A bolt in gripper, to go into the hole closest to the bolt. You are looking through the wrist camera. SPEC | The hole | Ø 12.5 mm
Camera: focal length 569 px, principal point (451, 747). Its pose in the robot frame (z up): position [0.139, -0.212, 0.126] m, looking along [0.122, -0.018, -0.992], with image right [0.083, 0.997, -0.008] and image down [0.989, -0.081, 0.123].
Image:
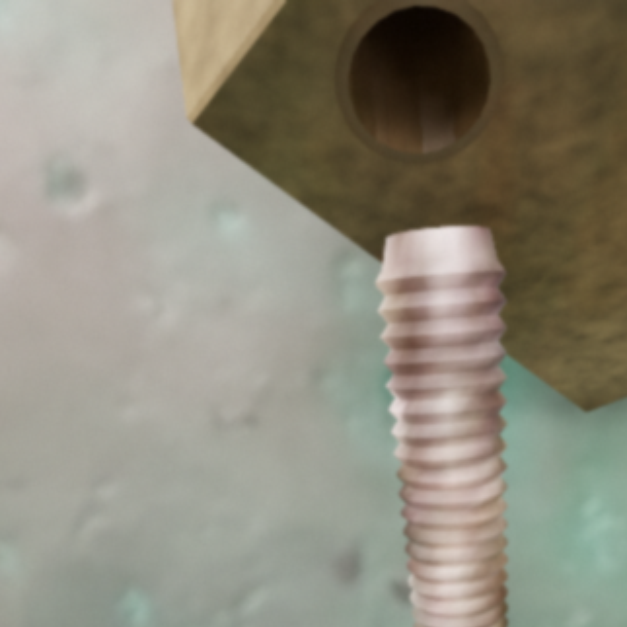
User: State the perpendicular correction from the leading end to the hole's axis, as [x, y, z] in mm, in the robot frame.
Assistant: [0.0, -0.5, -3.5]
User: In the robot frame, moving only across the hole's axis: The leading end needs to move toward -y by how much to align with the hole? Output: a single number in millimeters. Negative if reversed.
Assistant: 0.5
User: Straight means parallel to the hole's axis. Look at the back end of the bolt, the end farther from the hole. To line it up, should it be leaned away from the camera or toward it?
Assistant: Toward it
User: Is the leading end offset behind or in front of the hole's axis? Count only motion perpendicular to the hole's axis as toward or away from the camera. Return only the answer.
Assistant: in front
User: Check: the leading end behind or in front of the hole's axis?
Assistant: in front
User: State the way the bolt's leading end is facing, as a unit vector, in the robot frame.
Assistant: [-0.87, 0.01, 0.50]
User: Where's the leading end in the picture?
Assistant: (438, 234)
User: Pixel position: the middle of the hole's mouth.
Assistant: (419, 88)
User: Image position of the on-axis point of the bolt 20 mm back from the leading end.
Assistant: (452, 484)
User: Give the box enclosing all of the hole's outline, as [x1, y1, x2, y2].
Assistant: [348, 5, 490, 153]
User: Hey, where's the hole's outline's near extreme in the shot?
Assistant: (413, 6)
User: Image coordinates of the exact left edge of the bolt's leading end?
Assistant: (380, 239)
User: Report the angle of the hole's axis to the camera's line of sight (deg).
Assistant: 47.8
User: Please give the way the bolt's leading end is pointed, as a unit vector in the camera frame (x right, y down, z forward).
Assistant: [-0.06, -0.80, -0.60]
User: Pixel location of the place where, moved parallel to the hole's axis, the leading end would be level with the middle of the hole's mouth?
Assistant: (423, 44)
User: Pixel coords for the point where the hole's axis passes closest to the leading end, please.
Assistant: (433, 264)
